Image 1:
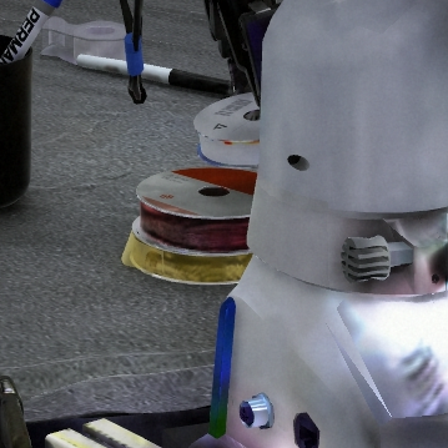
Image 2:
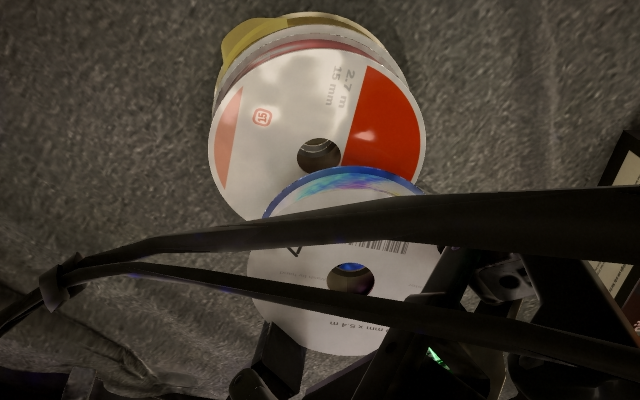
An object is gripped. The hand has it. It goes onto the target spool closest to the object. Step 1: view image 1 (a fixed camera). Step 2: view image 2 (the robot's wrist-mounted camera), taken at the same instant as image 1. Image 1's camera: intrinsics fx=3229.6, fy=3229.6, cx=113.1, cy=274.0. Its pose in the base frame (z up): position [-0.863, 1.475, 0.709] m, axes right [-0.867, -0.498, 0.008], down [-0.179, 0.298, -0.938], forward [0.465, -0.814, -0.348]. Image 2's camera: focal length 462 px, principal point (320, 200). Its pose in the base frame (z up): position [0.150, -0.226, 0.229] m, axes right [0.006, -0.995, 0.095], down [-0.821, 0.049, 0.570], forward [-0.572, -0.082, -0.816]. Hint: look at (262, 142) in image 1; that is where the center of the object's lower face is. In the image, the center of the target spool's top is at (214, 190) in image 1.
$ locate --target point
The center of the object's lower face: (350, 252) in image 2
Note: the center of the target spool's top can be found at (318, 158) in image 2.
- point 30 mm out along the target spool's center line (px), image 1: (215, 145)
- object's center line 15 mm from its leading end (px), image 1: (259, 120)
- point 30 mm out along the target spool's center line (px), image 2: (325, 195)
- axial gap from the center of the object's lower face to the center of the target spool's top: 33.7 mm
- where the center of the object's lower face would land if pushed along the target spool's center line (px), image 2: (340, 207)
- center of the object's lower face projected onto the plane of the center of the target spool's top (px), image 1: (260, 193)

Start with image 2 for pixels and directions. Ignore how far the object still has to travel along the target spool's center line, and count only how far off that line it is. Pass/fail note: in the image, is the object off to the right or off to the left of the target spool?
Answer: Off to the right

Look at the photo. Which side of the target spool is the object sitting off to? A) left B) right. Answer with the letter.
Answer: B

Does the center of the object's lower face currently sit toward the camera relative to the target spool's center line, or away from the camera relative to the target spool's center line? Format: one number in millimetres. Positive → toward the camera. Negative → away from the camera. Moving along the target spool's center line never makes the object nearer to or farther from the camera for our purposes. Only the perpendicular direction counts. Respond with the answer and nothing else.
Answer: -29.3

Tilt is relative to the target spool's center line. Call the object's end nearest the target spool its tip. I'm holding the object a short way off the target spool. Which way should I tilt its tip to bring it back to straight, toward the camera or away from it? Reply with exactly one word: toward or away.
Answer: toward

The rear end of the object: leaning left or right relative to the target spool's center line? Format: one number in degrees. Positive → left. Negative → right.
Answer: +6

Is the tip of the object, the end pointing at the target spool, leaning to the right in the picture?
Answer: Yes

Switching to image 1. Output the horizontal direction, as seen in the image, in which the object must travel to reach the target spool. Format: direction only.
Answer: left

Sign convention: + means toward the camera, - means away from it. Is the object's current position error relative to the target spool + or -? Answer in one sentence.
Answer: The error is +.

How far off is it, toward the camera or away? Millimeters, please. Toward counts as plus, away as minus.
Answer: +3.2 mm
